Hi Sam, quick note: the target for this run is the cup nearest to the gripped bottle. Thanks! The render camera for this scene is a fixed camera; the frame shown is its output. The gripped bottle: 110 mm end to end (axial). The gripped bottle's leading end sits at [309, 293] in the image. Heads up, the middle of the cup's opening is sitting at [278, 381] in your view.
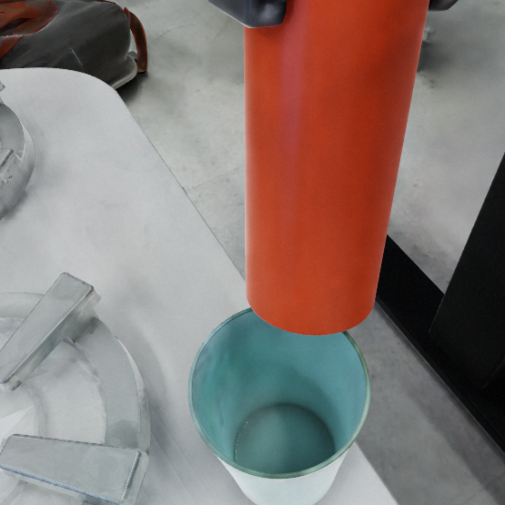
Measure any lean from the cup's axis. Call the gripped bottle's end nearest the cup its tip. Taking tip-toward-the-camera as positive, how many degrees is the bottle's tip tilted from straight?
20 degrees

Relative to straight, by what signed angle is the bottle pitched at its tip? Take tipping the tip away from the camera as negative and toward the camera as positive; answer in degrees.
+20°

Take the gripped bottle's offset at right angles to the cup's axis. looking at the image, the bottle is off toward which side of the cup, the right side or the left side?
the right side

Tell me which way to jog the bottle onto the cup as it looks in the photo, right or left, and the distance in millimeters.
Left, 8.7 millimeters

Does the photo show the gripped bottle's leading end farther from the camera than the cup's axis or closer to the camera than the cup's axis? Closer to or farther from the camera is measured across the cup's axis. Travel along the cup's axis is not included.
farther

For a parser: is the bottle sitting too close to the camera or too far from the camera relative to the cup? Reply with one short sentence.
It is too far from the camera.

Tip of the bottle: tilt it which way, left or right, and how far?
4° to the right
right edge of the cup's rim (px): [366, 380]
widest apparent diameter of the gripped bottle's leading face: 128 px
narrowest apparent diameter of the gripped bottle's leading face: 79 px
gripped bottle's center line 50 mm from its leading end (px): [325, 108]
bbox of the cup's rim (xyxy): [192, 306, 365, 473]
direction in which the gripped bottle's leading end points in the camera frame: [-0.02, 0.83, 0.55]
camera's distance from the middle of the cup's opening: 13.9 cm
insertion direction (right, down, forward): [0.06, 0.60, 0.80]
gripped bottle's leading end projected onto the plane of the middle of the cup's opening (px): [308, 311]
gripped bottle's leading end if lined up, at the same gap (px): [276, 365]
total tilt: 20°
